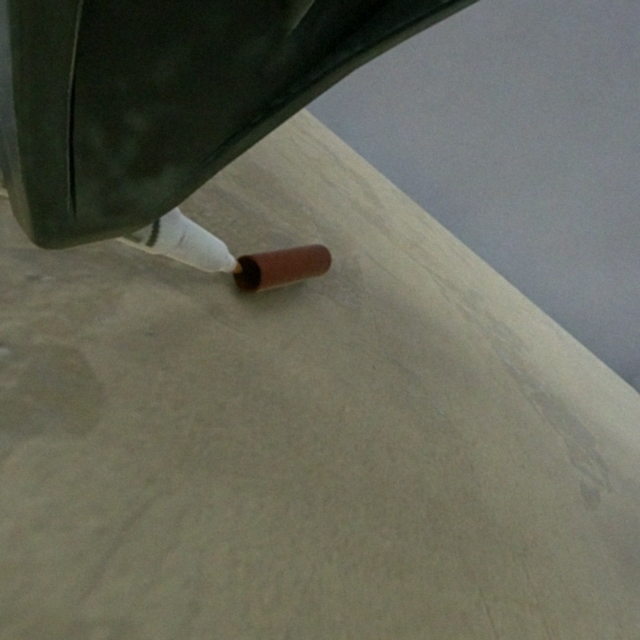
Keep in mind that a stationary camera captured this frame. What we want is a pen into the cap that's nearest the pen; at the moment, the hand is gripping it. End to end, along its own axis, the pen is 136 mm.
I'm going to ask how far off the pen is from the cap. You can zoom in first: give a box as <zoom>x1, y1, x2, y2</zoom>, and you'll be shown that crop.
<zoom>150, 190, 290, 330</zoom>
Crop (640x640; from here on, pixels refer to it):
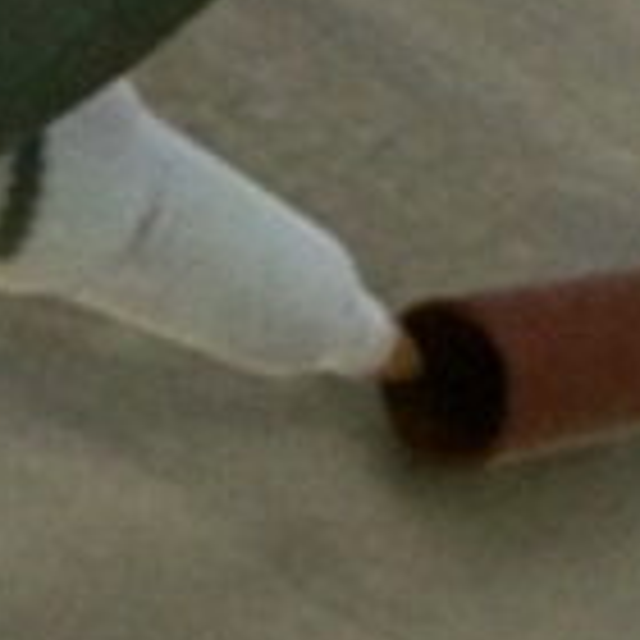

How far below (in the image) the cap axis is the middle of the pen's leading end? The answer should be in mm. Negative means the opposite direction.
-1.5

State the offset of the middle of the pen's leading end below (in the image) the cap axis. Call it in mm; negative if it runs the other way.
-1.5

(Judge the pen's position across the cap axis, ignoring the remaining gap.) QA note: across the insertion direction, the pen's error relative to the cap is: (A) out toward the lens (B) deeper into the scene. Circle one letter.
A

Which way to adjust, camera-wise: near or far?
Far.

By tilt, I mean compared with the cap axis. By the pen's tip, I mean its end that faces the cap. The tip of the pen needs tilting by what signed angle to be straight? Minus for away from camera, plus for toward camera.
+19.3°

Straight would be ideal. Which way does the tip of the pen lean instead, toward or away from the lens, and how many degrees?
Away from the lens, 19.3°

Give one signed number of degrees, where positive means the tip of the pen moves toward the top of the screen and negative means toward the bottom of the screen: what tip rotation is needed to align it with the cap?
16.0
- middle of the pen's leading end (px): (411, 366)
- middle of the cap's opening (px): (445, 385)
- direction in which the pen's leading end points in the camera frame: [0.21, 0.09, 0.97]
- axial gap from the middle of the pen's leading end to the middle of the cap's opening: 3.7 mm
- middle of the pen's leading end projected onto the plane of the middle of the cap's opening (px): (451, 358)
